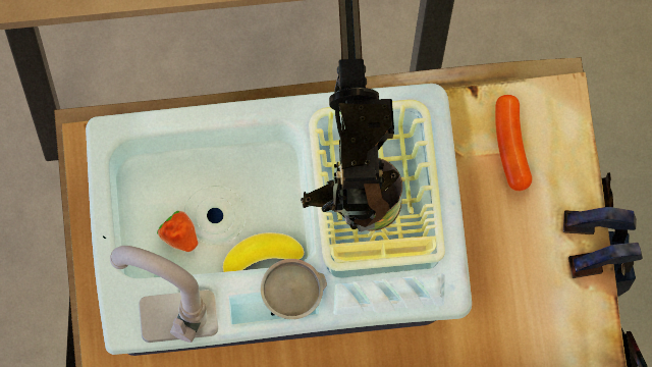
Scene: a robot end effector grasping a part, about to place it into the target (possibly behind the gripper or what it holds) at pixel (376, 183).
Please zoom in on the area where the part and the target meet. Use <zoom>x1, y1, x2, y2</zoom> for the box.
<zoom>210, 30, 540, 360</zoom>
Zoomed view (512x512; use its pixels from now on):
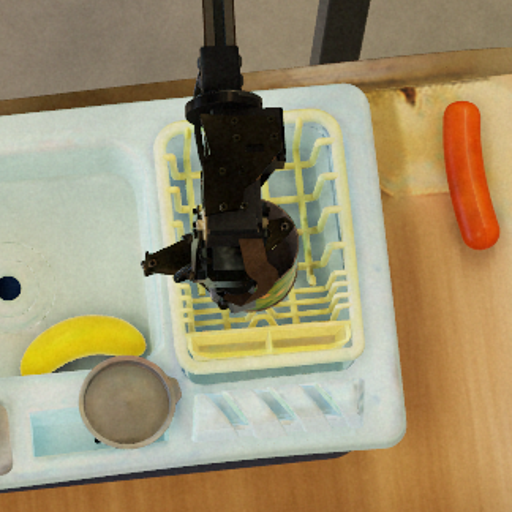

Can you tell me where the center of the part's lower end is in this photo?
(249,266)

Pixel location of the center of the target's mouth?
(258,238)

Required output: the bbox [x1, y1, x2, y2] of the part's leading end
[201, 219, 298, 312]

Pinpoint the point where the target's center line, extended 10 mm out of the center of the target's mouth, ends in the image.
(259,234)

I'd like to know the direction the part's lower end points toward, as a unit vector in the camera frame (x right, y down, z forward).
[-0.01, 0.29, 0.96]

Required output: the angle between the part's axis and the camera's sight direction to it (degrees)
17

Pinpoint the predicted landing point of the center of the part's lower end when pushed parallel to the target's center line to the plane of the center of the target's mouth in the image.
(249,267)

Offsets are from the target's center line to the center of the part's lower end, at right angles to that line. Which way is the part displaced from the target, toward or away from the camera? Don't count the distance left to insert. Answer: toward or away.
toward

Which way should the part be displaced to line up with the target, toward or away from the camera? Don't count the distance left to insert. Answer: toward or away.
away

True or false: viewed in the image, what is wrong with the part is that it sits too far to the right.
False

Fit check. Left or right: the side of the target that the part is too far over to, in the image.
Left
